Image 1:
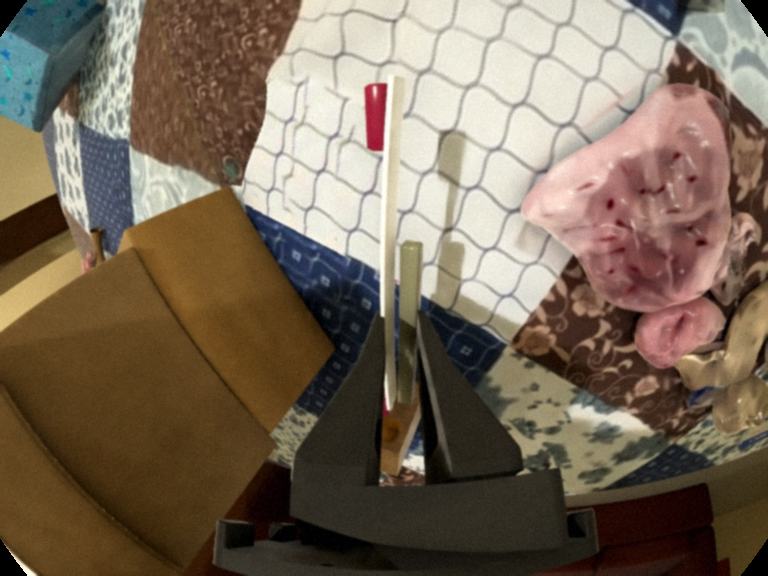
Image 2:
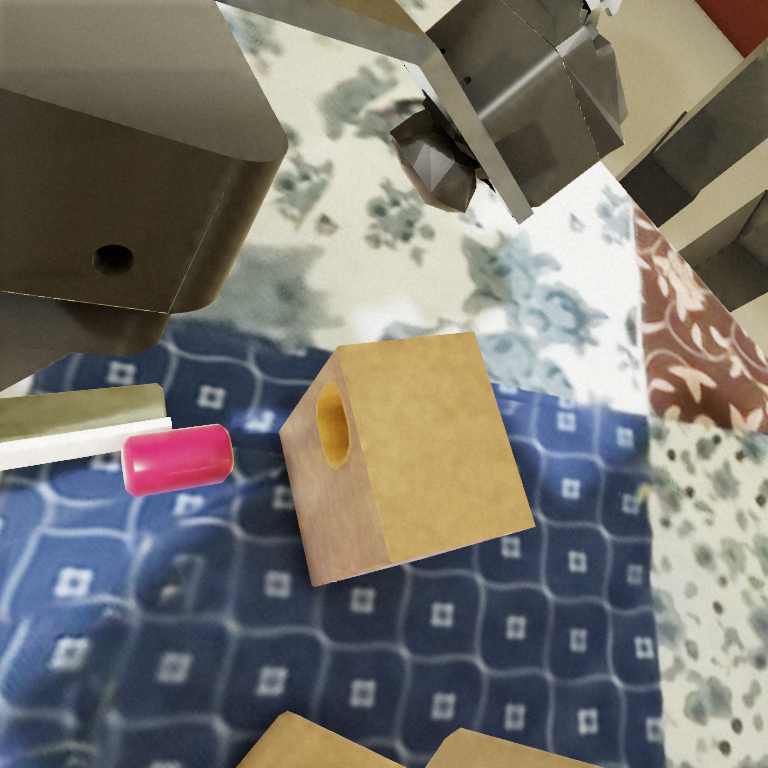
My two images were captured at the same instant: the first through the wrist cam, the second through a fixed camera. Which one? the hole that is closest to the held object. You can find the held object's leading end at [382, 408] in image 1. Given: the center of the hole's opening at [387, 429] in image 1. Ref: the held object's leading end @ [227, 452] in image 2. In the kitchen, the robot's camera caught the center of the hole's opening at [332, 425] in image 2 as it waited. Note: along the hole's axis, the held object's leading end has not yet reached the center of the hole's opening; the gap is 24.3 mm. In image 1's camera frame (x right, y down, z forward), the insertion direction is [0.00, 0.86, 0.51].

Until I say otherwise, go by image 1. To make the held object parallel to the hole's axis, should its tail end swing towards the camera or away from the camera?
Away

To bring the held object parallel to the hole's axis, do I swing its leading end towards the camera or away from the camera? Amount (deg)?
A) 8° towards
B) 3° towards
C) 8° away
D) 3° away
B
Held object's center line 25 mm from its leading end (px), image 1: [382, 383]
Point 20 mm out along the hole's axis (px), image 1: [387, 412]
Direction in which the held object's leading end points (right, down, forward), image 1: [0.01, 0.83, 0.56]
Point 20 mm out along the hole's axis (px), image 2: [244, 439]
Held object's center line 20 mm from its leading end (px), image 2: [125, 466]
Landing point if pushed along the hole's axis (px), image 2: [336, 434]
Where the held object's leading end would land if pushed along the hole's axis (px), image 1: [382, 430]

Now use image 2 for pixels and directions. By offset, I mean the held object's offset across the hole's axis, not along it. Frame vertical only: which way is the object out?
Toward the bottom
